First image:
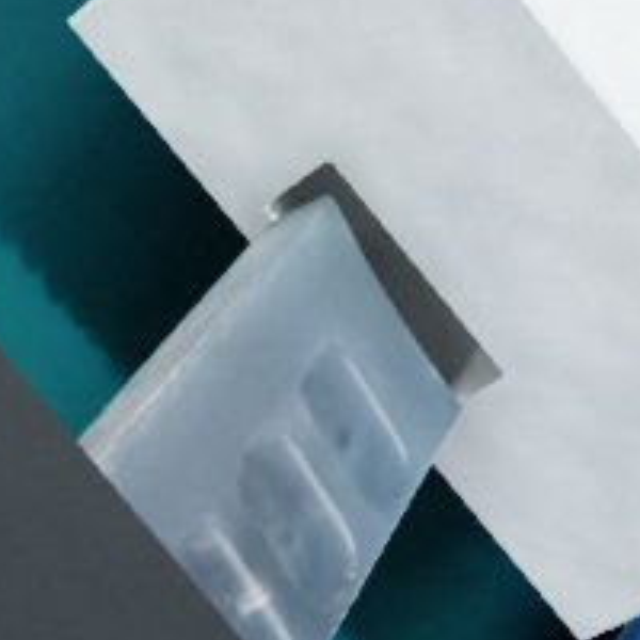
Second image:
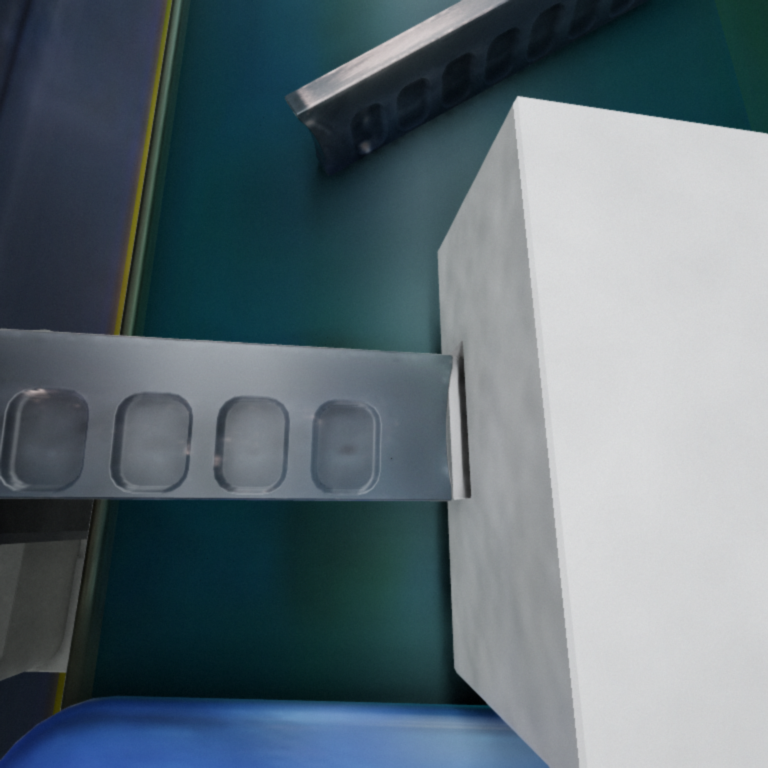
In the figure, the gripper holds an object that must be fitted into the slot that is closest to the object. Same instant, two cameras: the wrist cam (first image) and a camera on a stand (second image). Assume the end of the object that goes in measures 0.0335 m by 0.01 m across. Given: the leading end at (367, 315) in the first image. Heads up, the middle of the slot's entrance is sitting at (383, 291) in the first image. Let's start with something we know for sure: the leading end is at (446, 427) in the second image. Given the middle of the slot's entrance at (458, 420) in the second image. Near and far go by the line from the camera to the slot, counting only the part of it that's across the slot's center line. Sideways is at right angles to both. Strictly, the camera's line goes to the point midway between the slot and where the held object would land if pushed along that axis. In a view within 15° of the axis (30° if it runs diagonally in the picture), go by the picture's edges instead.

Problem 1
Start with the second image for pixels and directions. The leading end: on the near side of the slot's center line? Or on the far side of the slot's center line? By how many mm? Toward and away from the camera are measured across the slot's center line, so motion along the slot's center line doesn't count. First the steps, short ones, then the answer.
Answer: The second image: leading end at (446, 427), slot at (458, 420)
The first image: leading end at (367, 315), slot at (383, 291)
Let g be the gap along the axis, d the offset away from the second image's camera, and s the offset downward in the second image
s ≈ 1.7 mm
In the second image it looks 2.6 mm out along the axis: 0.95 g + 0.32 d = 2.6
In the first image it looks 3.7 mm out along the axis: 0.53 g + 0.74 d + 0.42 s = 3.7
Solving: g = 1.8 mm, d = 2.7 mm
Final answer: 2.7 mm to the far side
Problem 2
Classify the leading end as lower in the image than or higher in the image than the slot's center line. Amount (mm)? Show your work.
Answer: Leading end at (446, 427), slot at (458, 420)
Gap along the axis ≈ 1.9 mm
Pushed straight in, it lands at (454, 427)
Its miss has a component of 7.1 px toward the bottom of the picture
Scale that way ≈ 4.24 px/mm
Offset = 7.1 / 4.24 = 1.7 mm
Final answer: 1.7 mm lower
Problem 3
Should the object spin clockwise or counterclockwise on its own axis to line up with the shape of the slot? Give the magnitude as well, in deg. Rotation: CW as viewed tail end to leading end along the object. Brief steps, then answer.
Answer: Across its leading end, its midline runs from (446, 498) to (447, 358)
Matched to the slot, that would run from (449, 499) to (444, 360)
So it's rolled about 8° clockwise
Final answer: 8° counterclockwise
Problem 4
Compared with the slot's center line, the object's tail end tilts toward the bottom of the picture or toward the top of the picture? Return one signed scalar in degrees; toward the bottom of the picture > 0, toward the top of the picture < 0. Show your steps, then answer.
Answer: Leading end at (446, 427)
50 mm back along its center line: (228, 420)
If it were straight, that would be at (229, 421)
The difference has a component of 0.6 px toward the top of the picture
At about 4.54 px/mm, that's 0.6 / 4.54 = 0.1 mm
Its tail end leans asin(0.1 / 50) = 0° that way
Final answer: 0
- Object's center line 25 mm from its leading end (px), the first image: (300, 409)
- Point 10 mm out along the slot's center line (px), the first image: (358, 326)
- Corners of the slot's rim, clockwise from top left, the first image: (262, 207), (328, 159), (505, 375), (435, 417)
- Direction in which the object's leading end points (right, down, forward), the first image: [0.36, -0.42, 0.84]
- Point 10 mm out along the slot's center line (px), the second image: (416, 419)
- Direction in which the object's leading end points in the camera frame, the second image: [0.99, 0.04, 0.16]
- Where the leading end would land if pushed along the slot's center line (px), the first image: (371, 308)
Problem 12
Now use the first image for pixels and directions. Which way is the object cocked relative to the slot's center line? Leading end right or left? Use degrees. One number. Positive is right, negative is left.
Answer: 0
